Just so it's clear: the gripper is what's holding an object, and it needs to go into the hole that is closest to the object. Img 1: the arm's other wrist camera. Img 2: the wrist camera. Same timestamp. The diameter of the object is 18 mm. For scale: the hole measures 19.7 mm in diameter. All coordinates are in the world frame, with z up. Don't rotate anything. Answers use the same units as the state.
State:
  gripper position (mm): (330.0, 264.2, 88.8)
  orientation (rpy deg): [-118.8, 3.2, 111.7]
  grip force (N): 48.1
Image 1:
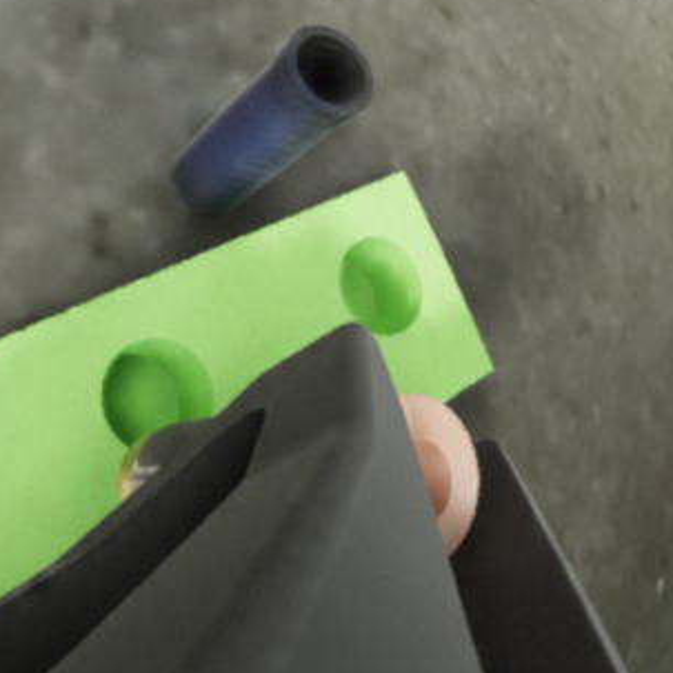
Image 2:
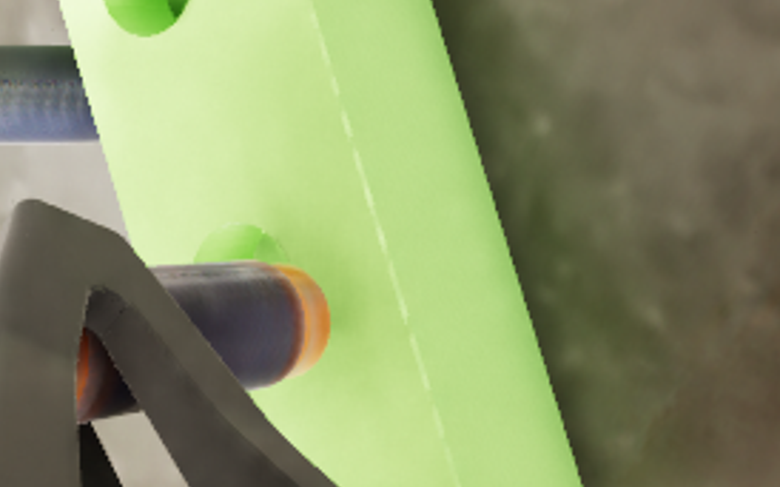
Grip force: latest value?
48.1 N
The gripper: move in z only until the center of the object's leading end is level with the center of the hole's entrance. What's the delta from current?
(0.0, 0.0, -8.3)
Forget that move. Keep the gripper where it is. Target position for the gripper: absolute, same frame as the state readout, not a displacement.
(330.0, 264.2, 88.8)
